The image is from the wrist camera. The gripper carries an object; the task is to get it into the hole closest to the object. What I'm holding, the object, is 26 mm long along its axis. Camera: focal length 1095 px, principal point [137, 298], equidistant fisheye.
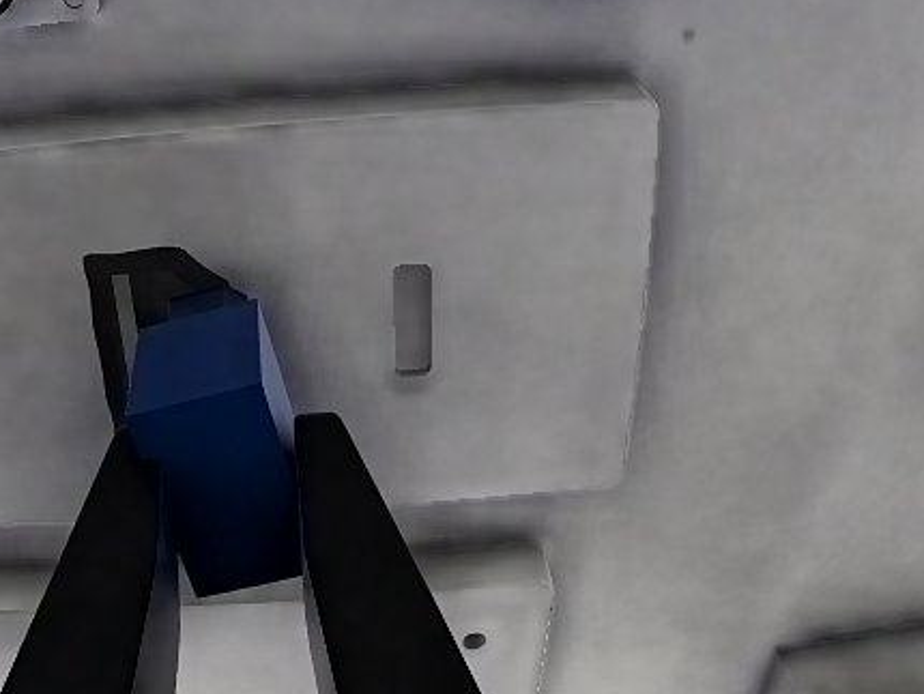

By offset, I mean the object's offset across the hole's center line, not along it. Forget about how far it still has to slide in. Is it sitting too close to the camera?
Yes
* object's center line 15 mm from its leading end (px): [228, 429]
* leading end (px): [228, 354]
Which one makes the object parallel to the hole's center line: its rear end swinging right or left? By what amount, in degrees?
1° left
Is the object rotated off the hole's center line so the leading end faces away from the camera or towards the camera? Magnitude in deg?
4° away
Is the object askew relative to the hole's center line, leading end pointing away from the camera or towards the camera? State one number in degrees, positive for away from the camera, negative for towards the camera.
4
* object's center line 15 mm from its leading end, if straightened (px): [224, 436]
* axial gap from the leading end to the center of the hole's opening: 2.5 mm
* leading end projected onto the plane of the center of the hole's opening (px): [228, 342]
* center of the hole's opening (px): [165, 345]
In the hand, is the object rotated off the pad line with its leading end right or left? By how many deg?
0°
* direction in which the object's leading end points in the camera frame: [0.07, -0.43, 0.90]
